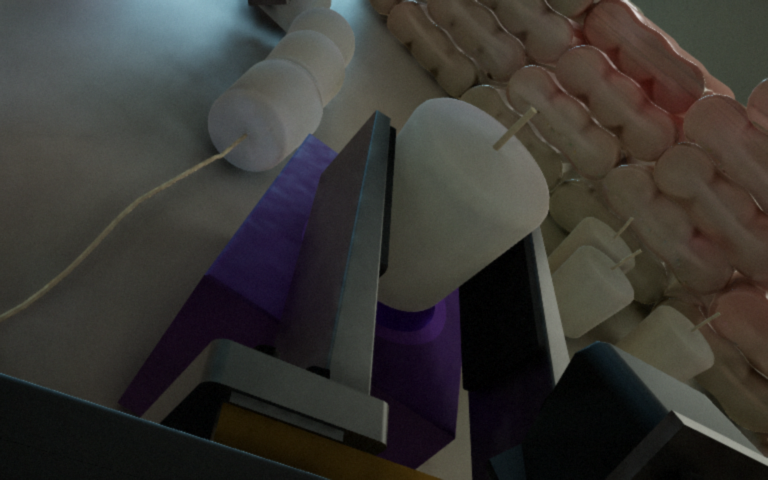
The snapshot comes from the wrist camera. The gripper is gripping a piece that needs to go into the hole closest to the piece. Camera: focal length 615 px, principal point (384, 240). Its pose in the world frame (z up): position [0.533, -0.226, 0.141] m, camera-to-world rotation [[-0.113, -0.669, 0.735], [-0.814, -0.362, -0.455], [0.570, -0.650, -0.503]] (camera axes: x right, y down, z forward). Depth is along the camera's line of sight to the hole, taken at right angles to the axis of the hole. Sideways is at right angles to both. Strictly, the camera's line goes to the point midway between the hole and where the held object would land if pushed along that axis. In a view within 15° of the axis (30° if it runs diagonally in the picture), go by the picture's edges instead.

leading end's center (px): (389, 259)
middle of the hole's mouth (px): (377, 271)
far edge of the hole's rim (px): (401, 245)
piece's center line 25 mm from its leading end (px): (444, 202)
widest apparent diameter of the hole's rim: 145 px
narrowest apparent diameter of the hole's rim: 79 px
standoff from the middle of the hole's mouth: 4.1 mm
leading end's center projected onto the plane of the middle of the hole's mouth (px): (380, 269)
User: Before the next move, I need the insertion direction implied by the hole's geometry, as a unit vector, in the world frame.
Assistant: [0.00, 0.00, -1.00]
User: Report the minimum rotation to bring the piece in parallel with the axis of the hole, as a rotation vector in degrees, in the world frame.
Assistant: [3, 7, 0]
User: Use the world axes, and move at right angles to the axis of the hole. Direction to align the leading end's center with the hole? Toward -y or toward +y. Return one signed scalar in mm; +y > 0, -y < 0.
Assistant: 1.2
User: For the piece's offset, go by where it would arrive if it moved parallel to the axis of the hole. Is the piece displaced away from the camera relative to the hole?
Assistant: Yes
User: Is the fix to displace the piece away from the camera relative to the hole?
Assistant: No
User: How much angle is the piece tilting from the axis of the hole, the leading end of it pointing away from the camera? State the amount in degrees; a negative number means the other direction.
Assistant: 8
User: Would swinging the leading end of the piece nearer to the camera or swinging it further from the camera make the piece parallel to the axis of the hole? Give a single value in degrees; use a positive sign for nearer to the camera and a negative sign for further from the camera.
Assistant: 8
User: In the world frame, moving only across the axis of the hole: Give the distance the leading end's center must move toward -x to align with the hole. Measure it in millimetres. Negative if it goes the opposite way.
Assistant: 1.5
